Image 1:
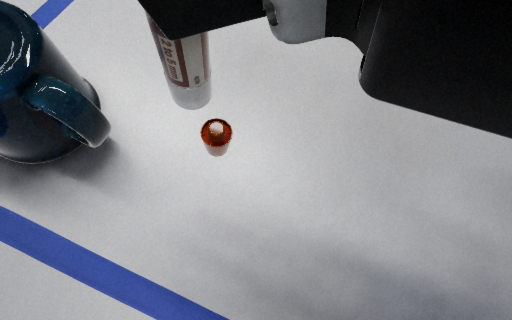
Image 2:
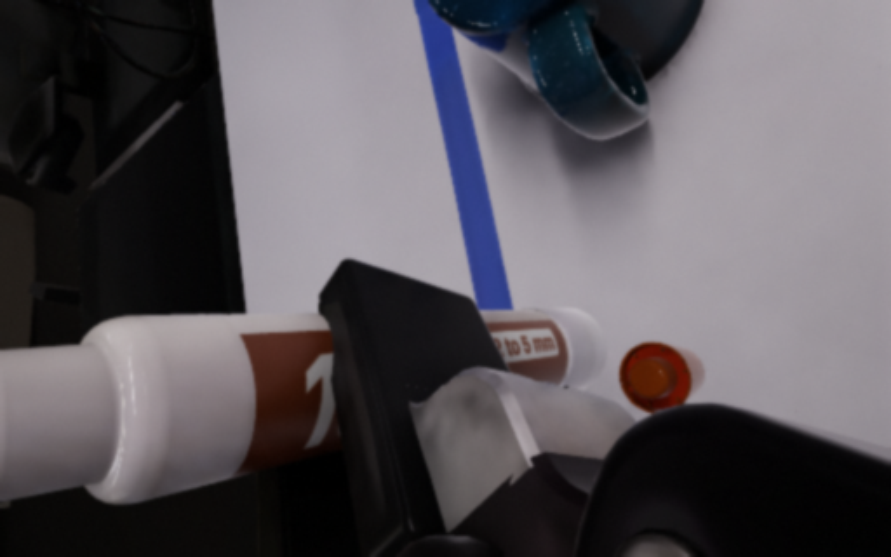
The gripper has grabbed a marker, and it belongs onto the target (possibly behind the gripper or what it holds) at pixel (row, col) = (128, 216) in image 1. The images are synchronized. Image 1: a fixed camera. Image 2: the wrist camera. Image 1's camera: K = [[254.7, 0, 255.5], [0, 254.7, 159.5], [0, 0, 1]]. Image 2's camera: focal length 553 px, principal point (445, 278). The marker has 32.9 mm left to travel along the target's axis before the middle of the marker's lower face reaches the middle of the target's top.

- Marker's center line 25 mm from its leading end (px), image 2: (505, 357)
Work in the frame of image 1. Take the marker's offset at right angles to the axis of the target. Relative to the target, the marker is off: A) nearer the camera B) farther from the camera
B
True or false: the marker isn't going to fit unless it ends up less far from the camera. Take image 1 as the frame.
True
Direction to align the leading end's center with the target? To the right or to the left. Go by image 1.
Right
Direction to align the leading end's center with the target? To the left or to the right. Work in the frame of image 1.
Right
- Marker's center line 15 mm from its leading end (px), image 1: (188, 71)
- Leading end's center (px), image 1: (191, 92)
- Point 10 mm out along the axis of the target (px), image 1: (216, 120)
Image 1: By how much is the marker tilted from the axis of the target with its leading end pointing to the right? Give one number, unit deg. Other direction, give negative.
0
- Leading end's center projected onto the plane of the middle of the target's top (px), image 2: (624, 344)
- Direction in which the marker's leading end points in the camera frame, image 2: [0.64, 0.04, 0.77]
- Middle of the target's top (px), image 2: (646, 379)
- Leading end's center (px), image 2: (568, 348)
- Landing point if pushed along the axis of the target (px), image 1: (198, 125)
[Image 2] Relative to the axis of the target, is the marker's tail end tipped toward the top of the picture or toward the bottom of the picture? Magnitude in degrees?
Down, 1°
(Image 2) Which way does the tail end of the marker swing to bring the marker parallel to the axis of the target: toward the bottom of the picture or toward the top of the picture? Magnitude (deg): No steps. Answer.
Up, 1°
